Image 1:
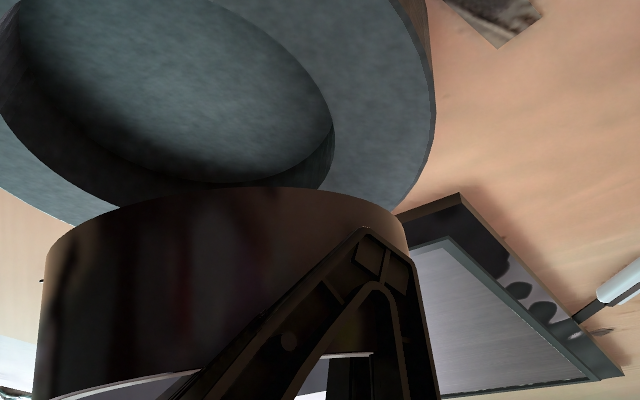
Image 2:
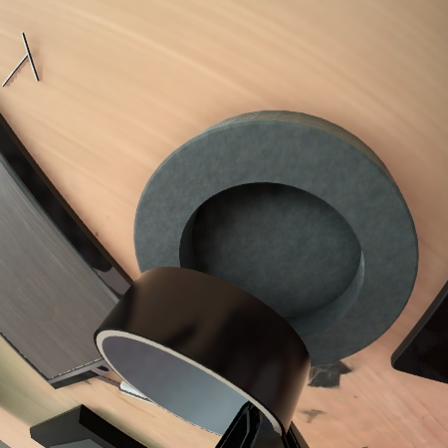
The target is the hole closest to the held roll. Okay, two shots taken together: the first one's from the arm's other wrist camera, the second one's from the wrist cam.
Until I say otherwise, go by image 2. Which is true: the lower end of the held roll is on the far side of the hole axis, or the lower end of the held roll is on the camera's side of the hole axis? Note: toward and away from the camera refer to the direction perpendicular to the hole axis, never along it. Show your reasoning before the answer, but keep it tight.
Image 2: leading end at (215, 338), hole at (268, 272)
Image 1: leading end at (237, 265), hole at (169, 135)
Let g be the gap along the axis, d the offset away from image 2's camera, and s the offset to the right in image 2
s ≈ -12.6 mm
In image 2 it looks 33.8 mm out along the axis: 0.59 g + 0.81 d + 0.06 s = 33.8
In image 1 it looks 25.3 mm out along the axis: 0.77 g - 0.16 d - 0.61 s = 25.3
Solving: g = 27.6 mm, d = 22.6 mm
Answer: far side
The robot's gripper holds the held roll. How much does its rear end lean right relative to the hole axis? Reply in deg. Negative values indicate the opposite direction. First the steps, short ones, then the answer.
Leading end at (215, 338)
30 mm back along its center line: (183, 396)
If it were straight, that would be at (194, 393)
The difference has a component of 10.3 px left
At about 2.6 px/mm, that's 10.3 / 2.6 = 4.0 mm
Its rear end leans asin(4.0 / 30) = 8° that way, so its leading end points right
Answer: -8
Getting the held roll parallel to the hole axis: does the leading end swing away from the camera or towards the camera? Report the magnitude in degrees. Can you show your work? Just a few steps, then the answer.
If it were straight, the held roll would be seen about 49° from end-on
It's seen about 64° from end-on
Its rear end leans 64 - 49 = 15° away from the camera, so its leading end points towards the camera
Answer: 15° away
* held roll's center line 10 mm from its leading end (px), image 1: (240, 304)
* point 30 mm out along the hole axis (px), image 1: (136, 234)
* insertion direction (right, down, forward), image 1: [0.07, -0.81, 0.58]
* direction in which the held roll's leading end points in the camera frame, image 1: [-0.14, -0.89, 0.43]
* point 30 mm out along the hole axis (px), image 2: (256, 317)
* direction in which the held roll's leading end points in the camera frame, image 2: [0.39, -0.66, 0.65]
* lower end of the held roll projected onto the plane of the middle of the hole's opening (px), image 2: (230, 299)
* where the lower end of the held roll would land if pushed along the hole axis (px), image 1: (253, 180)
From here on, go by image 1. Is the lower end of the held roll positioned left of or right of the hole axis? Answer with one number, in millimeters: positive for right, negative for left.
+24.4
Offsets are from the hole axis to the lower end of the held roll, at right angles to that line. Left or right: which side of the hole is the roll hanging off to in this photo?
right
